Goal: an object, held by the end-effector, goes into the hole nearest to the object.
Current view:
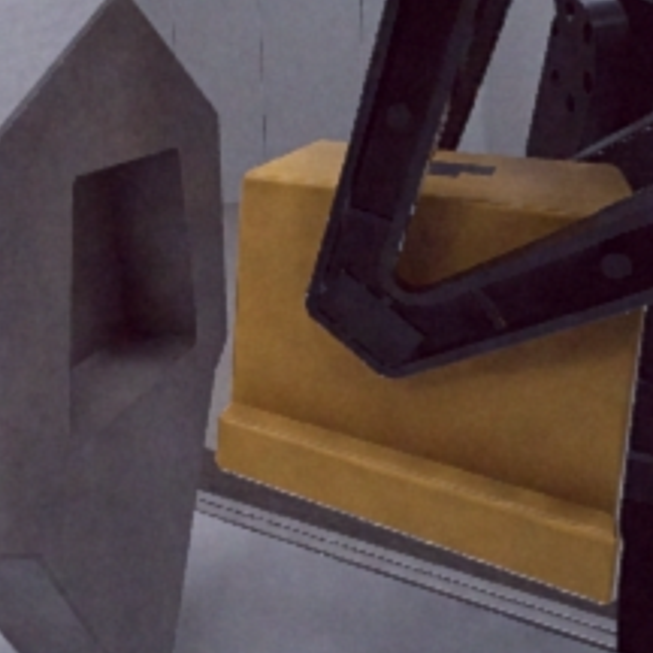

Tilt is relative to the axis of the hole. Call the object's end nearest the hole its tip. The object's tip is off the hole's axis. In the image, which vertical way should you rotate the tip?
Down

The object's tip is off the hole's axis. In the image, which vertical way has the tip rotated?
Up

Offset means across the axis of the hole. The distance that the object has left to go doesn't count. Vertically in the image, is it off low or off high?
High

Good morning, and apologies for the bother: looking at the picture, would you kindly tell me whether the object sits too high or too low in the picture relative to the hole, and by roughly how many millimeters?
Too high, by 2.3 mm
